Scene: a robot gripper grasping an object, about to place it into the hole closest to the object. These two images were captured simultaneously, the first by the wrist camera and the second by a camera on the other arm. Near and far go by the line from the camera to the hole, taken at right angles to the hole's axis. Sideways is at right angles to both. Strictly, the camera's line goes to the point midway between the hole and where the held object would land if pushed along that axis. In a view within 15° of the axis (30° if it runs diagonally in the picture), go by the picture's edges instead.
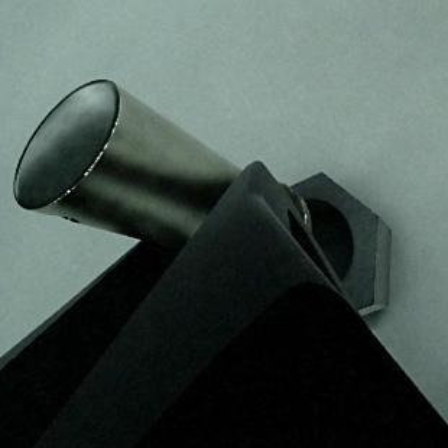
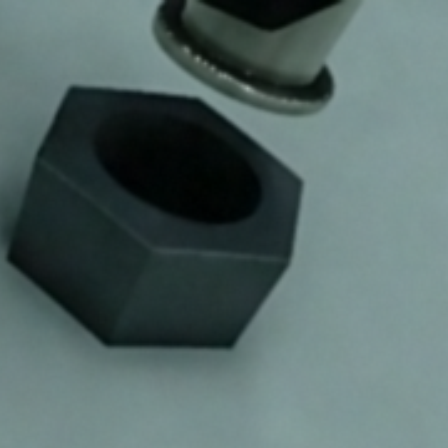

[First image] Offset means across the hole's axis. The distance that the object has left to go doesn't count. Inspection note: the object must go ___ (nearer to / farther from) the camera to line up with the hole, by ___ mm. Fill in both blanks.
Nearer to, 4.8 mm
